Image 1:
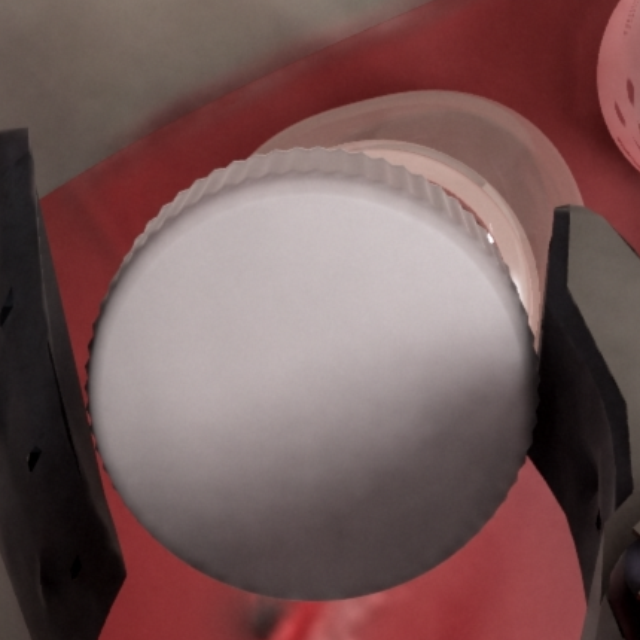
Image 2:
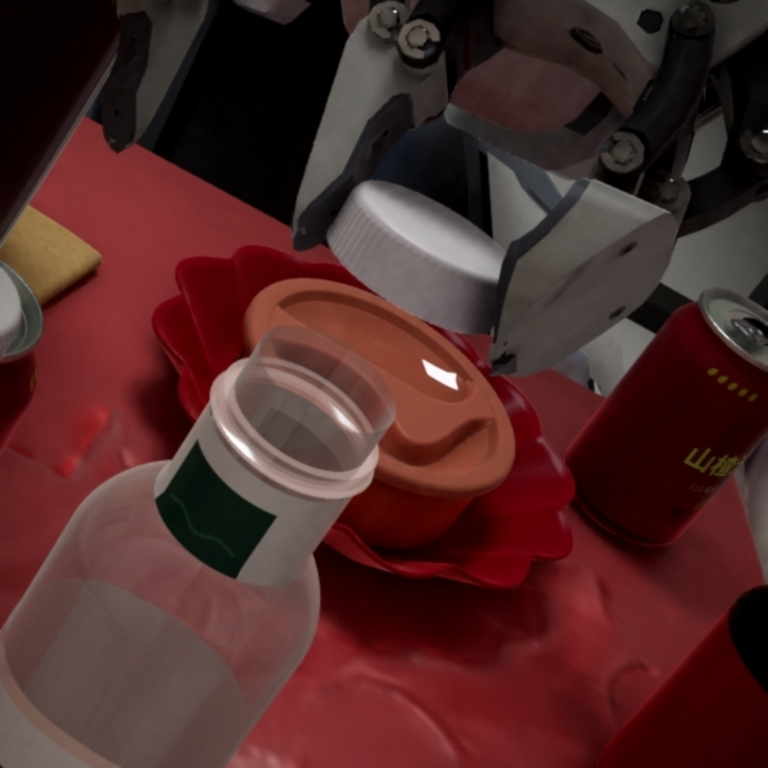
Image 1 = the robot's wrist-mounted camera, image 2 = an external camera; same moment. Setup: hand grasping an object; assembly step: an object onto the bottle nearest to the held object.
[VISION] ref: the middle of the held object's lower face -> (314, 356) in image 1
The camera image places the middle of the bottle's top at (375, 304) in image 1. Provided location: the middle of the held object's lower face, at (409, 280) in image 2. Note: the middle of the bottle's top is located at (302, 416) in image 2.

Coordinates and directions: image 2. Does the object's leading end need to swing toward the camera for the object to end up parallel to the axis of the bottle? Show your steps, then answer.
If it were straight, the object would be seen about 64° from end-on
It's seen about 73° from end-on
Its rear end leans 73 - 64 = 9° away from the camera, so its leading end points toward the camera
=> no

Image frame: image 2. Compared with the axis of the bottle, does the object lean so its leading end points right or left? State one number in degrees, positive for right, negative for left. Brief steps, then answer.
Leading end at (409, 280)
10 mm back along its center line: (432, 242)
If it were straight, that would be at (433, 245)
The difference has a component of 2.6 px left
At about 4.68 px/mm, that's 2.6 / 4.68 = 0.6 mm
Its rear end leans asin(0.6 / 10) = 3° that way, so its leading end points right
=> +3

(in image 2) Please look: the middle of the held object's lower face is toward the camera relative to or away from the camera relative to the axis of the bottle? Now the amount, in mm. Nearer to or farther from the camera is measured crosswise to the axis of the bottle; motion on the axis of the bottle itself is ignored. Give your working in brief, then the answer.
Leading end at (409, 280), bottle at (302, 416)
Gap along the axis ≈ 44.2 mm
Pushed straight on, it lands at (311, 425)
Its miss has a component of 2.1 px toward the camera
Scale that way ≈ 2.29 px/mm
Offset = 2.1 / 2.29 = 0.9 mm
=> toward, 0.9 mm
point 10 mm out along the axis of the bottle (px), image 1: (369, 314)
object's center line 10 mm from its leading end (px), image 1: (311, 389)
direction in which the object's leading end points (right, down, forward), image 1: [0.03, -0.26, 0.97]
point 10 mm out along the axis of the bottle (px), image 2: (323, 385)
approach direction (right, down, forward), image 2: [-0.50, 0.72, 0.49]
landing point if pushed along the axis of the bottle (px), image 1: (353, 302)

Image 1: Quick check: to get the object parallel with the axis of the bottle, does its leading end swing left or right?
right

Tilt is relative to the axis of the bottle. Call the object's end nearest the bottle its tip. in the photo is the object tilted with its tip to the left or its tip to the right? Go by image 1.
left

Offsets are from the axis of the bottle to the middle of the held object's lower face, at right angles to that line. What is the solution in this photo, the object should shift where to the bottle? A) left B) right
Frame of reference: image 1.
B

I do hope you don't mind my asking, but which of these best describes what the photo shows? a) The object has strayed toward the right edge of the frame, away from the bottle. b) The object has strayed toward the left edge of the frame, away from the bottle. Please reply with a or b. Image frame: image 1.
b
